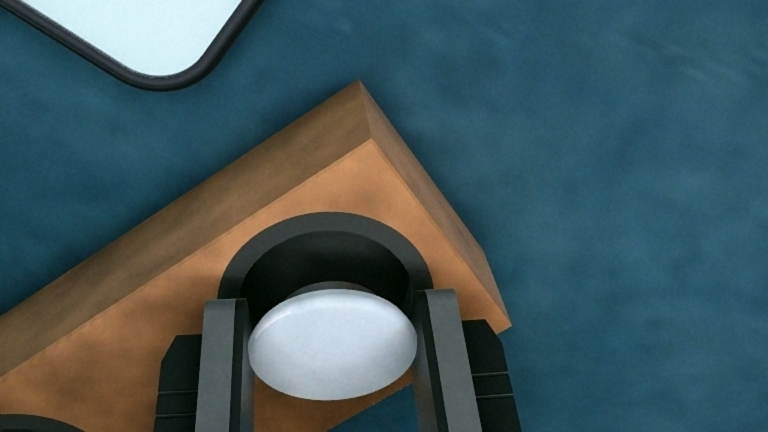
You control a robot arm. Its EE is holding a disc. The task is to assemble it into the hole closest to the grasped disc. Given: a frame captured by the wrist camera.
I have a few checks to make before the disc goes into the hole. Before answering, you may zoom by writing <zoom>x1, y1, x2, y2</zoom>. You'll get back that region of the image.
<zoom>180, 140, 470, 430</zoom>
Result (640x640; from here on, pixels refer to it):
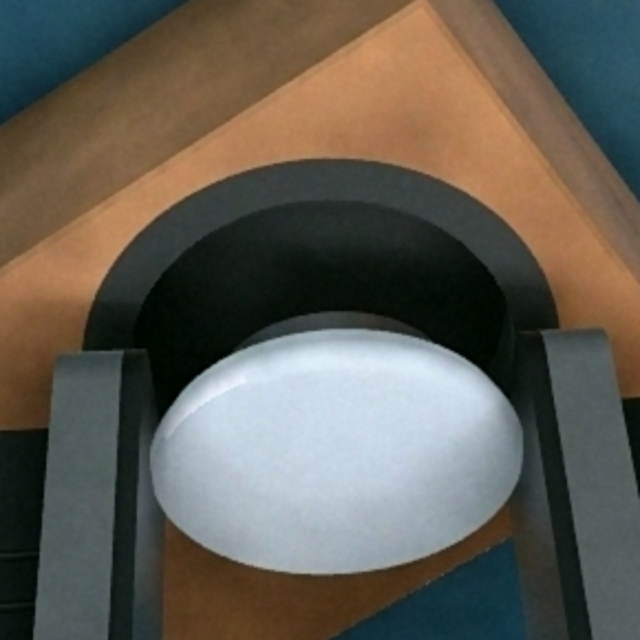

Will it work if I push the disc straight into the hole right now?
Not yet. Swing the disc's back end 15.5 degrees towards the camera, pivoting on its leading end. Move the disc 2 mm away from the camera. Then guide it straight in.
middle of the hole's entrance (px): x=324, y=364
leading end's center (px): x=334, y=386
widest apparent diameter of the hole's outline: 387 px
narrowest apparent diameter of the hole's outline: 312 px
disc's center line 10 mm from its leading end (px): x=339, y=488
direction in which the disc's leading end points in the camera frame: [-0.09, -0.72, 0.69]
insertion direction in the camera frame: [-0.11, -0.50, 0.86]
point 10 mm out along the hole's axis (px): x=330, y=438
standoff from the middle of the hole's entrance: 5 mm
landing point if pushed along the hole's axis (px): x=330, y=348
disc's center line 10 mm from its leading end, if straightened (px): x=341, y=464
